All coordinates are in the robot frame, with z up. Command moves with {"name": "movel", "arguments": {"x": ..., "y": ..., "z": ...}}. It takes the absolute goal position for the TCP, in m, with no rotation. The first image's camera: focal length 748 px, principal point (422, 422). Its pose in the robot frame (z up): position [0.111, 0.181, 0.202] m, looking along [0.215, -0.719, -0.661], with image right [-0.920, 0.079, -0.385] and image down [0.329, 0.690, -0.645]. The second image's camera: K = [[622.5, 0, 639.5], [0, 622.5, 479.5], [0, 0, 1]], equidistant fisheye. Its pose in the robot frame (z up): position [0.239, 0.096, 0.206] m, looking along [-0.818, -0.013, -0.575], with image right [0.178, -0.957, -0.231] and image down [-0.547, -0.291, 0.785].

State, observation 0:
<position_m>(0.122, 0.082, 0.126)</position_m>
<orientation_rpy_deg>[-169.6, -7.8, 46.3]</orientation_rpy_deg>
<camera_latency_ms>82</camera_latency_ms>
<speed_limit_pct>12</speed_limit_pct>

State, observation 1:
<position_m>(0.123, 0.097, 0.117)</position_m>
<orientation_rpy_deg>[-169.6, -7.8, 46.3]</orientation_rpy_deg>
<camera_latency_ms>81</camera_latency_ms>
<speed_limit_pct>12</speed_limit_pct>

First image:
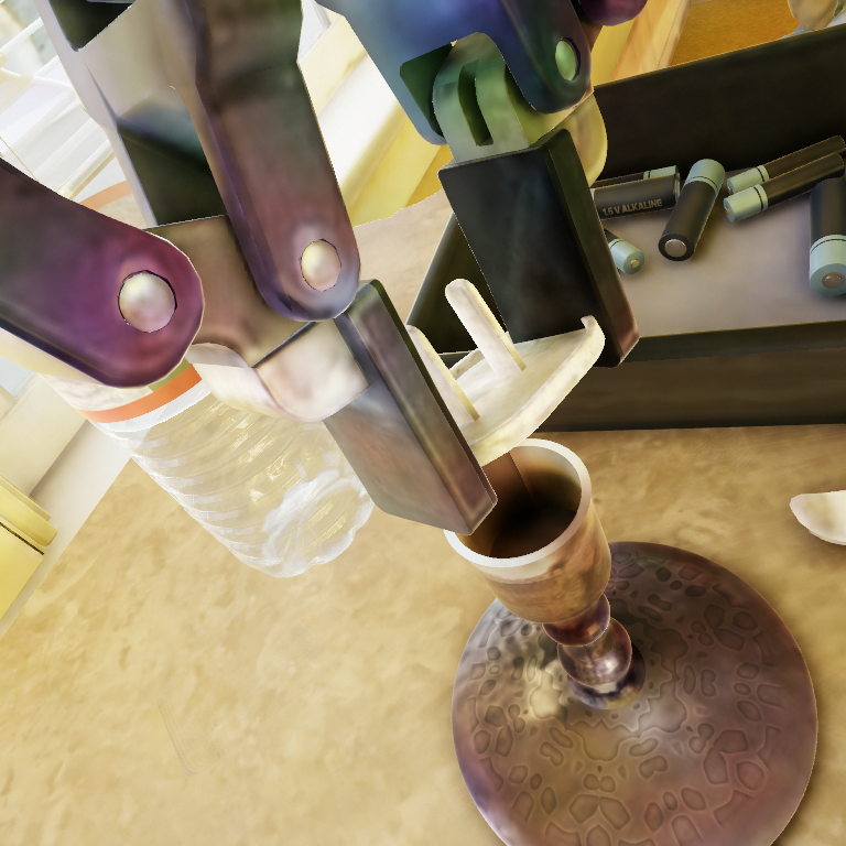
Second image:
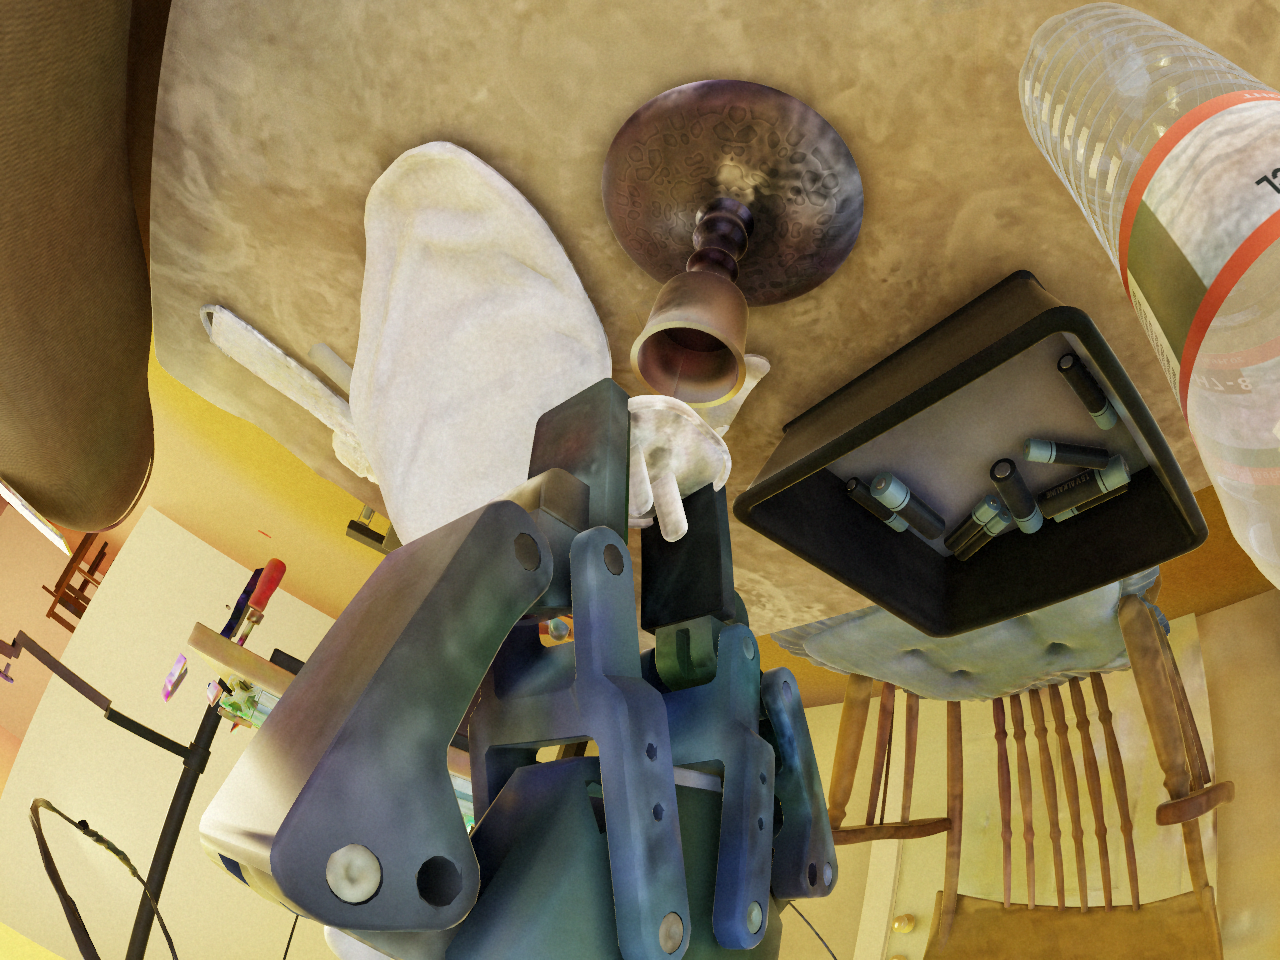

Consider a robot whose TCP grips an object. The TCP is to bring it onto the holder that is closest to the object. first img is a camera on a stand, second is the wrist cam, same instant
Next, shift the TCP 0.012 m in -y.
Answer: {"name": "movel", "arguments": {"x": 0.123, "y": 0.085, "z": 0.117}}
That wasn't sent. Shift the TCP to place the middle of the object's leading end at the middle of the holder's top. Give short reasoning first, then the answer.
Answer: Now at (0.123, 0.097, 0.117)
Move by (0.005, -0.003, -0.028)
x: 0.123 + 0.005 = 0.128
y: 0.097 - 0.003 = 0.094
z: 0.117 - 0.028 = 0.089
Answer: {"name": "movel", "arguments": {"x": 0.128, "y": 0.094, "z": 0.089}}
